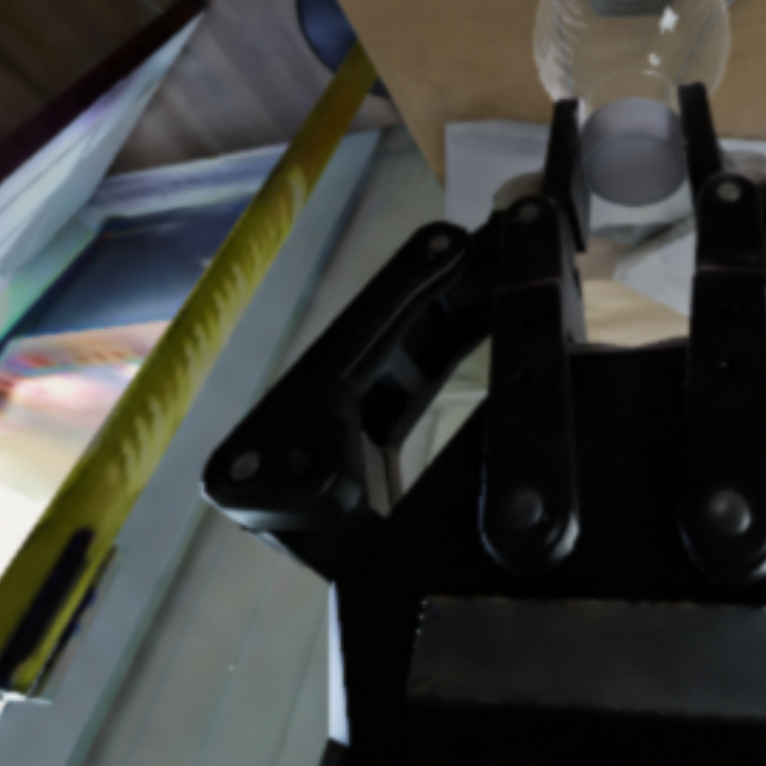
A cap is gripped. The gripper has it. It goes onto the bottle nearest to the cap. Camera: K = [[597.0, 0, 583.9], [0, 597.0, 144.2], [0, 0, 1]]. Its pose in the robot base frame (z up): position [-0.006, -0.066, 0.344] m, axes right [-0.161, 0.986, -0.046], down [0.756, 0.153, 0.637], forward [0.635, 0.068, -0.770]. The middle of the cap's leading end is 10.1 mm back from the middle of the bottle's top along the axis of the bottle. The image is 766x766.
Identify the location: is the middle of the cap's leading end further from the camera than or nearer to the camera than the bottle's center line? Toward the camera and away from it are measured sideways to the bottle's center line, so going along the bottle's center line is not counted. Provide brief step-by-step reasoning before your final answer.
Leading end at (633, 140), bottle at (632, 112)
Gap along the axis ≈ 10.1 mm
Pushed straight on, it lands at (632, 117)
Its miss has a component of 4.4 px further from the camera
Scale that way ≈ 2.93 px/mm
Offset = 4.4 / 2.93 = 1.5 mm
Final answer: Further
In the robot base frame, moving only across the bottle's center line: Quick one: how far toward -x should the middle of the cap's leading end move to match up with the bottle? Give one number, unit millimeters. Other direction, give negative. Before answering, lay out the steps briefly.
Move to the right ≈ 0.0 mm, along [-0.23, 0.97, 0.00]
Move further from the camera ≈ -1.5 mm, along [0.97, 0.23, 0.00]
x: 0.0 × -0.23 + -1.5 × 0.97 = -1.5 mm
Final answer: 1.5
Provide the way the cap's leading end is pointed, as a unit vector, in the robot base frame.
[-0.02, 0.00, -1.00]
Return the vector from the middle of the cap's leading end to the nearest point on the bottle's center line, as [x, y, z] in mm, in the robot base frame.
[-1.5, -0.4, 0.0]
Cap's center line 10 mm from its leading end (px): (634, 166)
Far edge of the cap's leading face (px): (634, 179)
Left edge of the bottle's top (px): (581, 114)
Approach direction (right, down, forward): [0.05, -0.64, 0.77]
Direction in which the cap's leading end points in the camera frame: [0.05, -0.65, 0.76]
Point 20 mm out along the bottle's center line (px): (633, 161)
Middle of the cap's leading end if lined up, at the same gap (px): (633, 136)
